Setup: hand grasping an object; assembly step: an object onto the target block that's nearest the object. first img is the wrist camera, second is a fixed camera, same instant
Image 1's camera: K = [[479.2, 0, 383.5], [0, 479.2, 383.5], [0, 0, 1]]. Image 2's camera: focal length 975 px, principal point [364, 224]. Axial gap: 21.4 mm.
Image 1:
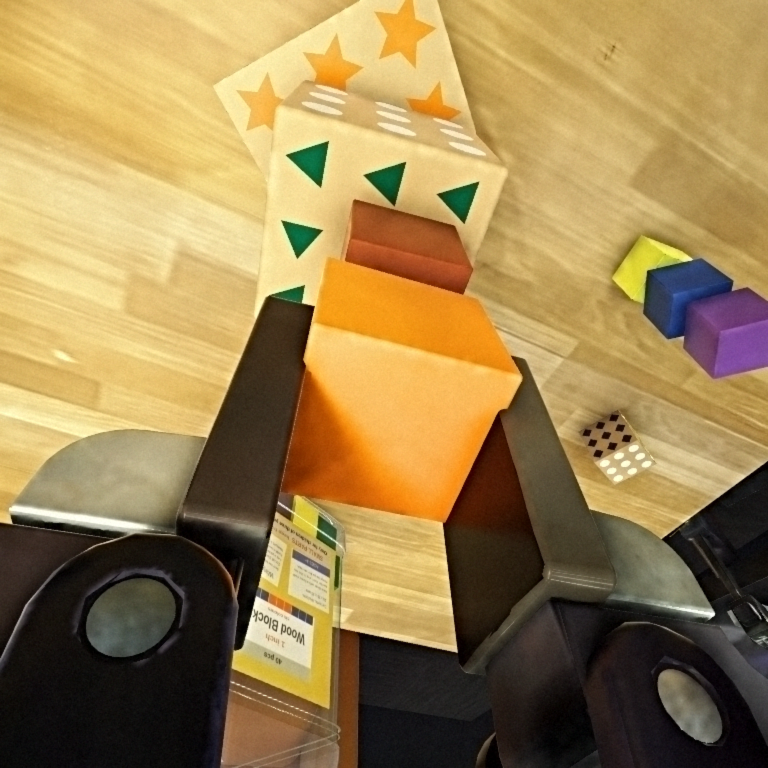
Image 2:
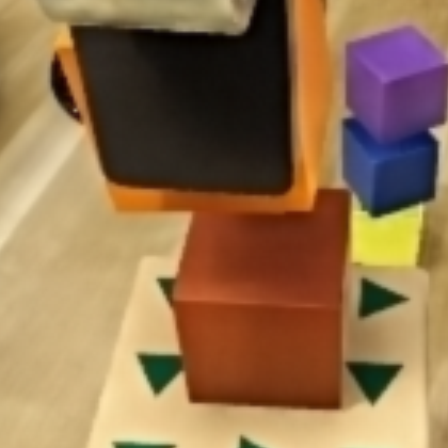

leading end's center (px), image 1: [382, 346]
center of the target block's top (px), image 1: [396, 307]
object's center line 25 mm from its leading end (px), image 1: [389, 436]
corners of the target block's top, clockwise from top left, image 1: [349, 237], [475, 268], [435, 366], [325, 343]
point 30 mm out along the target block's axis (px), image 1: [405, 396]
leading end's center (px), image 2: [231, 148]
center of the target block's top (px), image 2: [266, 239]
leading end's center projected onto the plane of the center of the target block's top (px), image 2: [242, 259]
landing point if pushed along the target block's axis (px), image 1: [379, 290]
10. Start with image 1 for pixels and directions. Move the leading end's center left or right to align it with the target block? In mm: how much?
right, 3.2 mm
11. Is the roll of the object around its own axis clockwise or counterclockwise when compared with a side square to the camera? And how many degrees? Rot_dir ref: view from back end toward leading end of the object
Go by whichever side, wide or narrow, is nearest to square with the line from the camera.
clockwise, 21 degrees
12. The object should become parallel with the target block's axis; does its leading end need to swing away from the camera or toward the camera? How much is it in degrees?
toward, 6 degrees
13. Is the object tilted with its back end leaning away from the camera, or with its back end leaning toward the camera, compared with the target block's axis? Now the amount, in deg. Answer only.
toward, 6 degrees
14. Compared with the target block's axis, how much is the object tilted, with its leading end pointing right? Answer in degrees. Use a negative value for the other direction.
-1
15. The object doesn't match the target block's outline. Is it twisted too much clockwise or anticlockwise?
clockwise
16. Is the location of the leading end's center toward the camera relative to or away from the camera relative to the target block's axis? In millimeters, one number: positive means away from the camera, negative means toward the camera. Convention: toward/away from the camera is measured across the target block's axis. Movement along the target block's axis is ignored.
-4.3
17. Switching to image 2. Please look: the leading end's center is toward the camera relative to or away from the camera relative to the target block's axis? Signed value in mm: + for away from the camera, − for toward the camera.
-3.8
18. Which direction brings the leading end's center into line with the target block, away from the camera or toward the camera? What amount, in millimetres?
away, 3.8 mm
